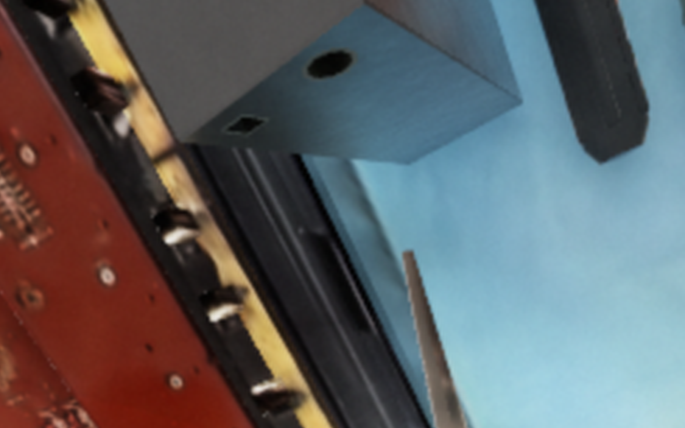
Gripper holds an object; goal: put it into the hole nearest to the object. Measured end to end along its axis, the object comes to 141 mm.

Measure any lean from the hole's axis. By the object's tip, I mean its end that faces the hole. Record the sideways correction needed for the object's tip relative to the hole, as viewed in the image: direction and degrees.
Left, 9°

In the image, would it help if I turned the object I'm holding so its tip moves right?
No

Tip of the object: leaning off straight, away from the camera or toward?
Away

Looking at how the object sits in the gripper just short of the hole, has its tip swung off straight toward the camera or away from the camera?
Its tip has swung 10° away from the camera.

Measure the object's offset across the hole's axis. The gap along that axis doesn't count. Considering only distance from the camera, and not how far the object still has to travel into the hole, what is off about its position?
It is too close to the camera

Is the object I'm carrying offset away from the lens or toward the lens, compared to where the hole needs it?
It's offset toward the lens.

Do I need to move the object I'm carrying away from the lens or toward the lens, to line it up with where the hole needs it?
I need to move it away from the lens.
